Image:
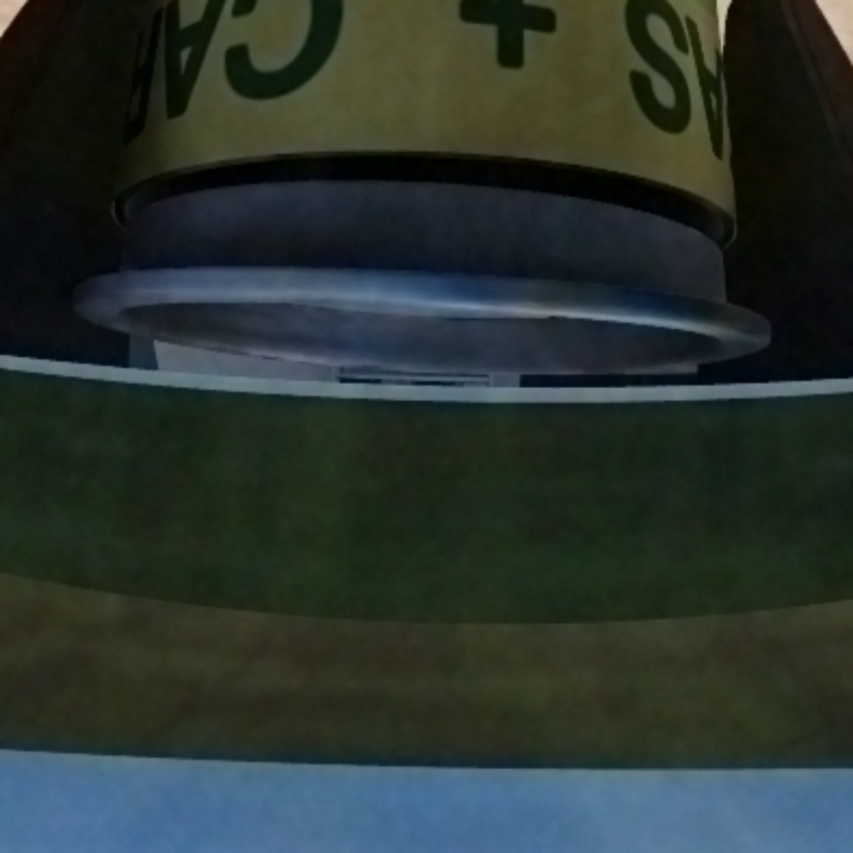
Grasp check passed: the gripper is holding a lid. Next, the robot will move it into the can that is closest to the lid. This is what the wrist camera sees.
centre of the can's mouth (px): (423, 248)
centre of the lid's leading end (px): (423, 263)
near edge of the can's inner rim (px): (426, 156)
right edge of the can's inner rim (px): (708, 254)
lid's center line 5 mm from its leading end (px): (421, 313)
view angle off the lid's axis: 79°
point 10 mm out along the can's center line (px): (420, 342)
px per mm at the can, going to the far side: 2.0
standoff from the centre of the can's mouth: 2.5 mm
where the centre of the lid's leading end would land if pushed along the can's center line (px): (424, 239)
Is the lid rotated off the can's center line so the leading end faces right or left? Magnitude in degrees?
right, 1°
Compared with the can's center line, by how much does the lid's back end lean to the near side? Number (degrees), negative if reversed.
0
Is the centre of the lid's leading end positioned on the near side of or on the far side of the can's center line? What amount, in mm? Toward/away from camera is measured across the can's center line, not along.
near side, 4.2 mm
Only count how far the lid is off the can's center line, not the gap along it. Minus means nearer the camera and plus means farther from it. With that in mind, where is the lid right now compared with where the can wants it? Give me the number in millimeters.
-4.2 mm
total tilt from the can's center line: 1°
